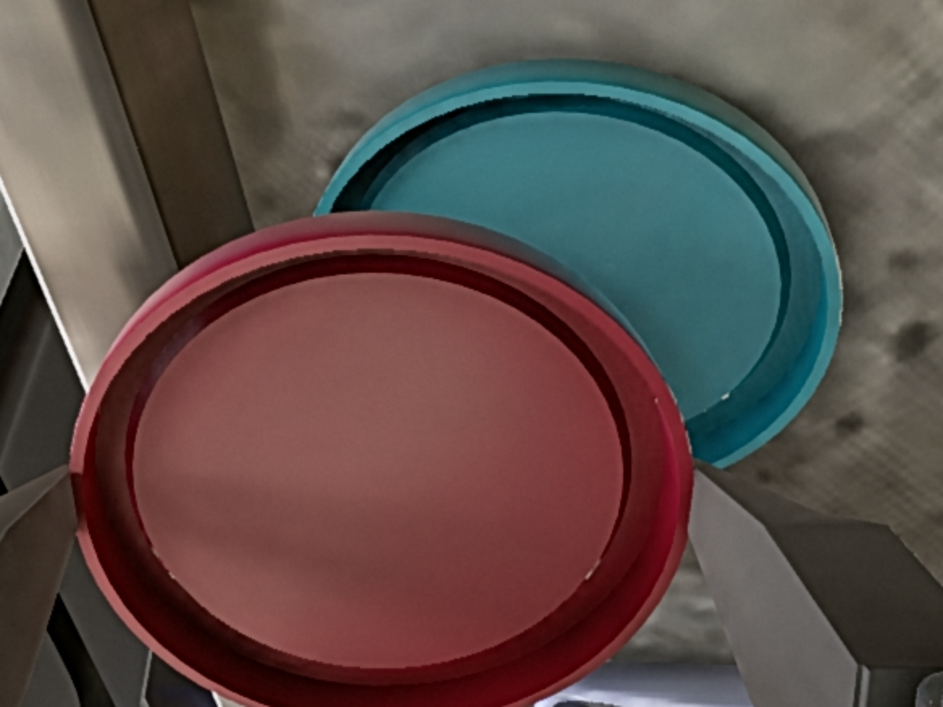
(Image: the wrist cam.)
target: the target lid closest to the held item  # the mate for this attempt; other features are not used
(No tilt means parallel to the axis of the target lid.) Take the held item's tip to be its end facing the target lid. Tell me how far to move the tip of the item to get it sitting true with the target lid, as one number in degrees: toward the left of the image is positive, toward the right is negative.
-10°
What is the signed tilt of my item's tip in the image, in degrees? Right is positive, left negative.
-10°
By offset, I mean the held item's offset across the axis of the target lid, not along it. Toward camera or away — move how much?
3 mm toward the camera.
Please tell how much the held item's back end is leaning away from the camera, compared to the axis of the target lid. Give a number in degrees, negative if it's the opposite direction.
-11
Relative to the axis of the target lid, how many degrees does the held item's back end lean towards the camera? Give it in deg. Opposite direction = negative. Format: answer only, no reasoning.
11
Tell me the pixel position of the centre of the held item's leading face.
(372, 474)
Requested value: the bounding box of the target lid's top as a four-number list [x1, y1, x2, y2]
[302, 78, 844, 498]
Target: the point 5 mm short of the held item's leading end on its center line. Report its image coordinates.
(372, 496)
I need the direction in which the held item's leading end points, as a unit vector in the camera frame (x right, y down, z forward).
[0.10, -0.48, 0.87]
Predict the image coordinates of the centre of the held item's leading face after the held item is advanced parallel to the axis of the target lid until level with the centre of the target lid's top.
(419, 305)
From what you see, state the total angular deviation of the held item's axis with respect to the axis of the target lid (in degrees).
15 degrees
